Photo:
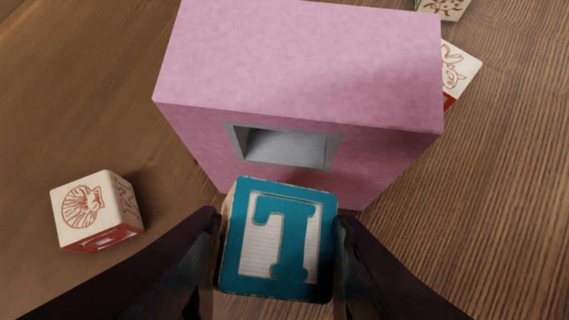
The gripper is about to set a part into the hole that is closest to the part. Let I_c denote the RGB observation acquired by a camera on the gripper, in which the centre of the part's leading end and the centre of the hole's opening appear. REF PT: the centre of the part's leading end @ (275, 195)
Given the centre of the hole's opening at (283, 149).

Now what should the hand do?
Roll the part 17° counterclockwise, as seen from its tail end. Move the part 3.9 mm away from the camera. Then slide it straight in.
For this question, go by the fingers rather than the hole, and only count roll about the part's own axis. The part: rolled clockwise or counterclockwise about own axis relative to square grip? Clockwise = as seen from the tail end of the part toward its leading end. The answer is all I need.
Clockwise
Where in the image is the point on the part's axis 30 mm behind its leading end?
(263, 295)
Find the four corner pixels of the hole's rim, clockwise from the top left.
(232, 125), (333, 137), (323, 169), (244, 159)
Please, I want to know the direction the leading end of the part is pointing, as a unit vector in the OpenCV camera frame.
[0.11, -0.93, 0.36]
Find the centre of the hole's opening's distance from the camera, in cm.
11.8 cm
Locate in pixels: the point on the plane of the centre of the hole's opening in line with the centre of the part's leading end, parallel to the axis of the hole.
(283, 145)
